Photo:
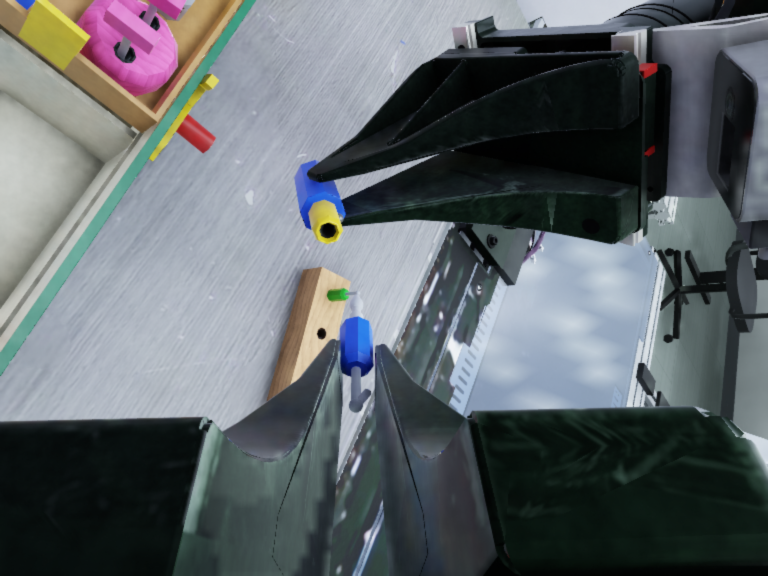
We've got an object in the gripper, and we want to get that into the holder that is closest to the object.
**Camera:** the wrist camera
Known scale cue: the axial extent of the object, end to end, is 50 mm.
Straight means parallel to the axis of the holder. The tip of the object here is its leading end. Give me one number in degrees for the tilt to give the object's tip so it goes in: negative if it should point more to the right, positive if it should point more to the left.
+8°
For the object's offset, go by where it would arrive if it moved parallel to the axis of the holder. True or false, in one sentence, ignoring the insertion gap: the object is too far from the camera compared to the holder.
True, it is too far from the camera.
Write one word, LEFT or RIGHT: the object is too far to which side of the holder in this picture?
RIGHT
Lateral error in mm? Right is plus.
4 mm
